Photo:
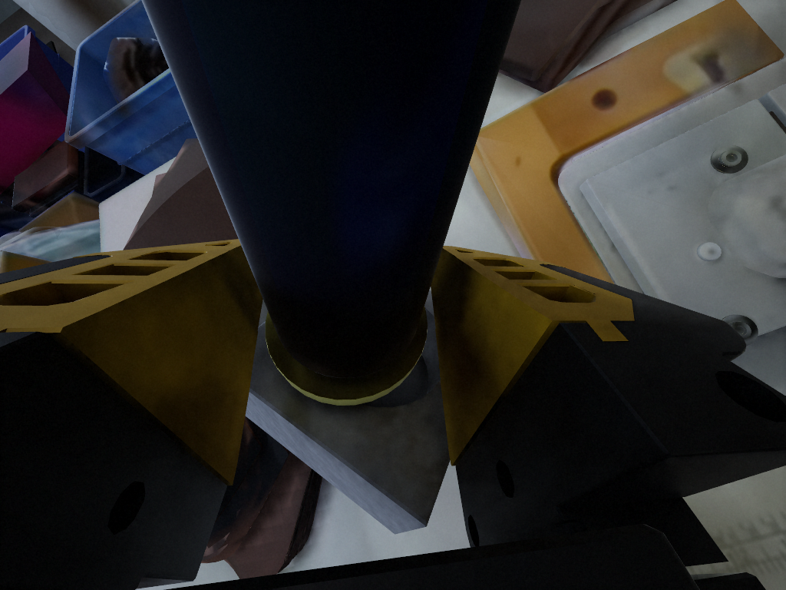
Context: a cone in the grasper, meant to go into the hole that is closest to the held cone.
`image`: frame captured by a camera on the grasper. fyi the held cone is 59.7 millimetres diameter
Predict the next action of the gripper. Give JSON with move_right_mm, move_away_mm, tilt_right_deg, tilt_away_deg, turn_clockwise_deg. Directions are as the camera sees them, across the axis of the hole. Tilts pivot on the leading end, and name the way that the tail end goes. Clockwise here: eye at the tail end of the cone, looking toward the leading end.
{"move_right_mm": 13.7, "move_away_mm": 3.7, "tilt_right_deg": 2, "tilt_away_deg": 12, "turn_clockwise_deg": 0}
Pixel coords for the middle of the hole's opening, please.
[381, 337]
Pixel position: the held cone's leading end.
[350, 326]
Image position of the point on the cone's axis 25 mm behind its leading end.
[349, 293]
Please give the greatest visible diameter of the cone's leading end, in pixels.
152
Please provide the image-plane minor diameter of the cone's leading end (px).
138
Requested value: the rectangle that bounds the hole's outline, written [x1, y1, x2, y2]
[308, 287, 447, 407]
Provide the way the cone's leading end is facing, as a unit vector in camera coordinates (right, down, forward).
[-0.13, 0.52, 0.84]
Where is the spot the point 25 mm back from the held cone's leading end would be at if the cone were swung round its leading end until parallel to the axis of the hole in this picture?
[355, 281]
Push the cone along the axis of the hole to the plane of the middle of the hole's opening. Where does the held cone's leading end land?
[348, 338]
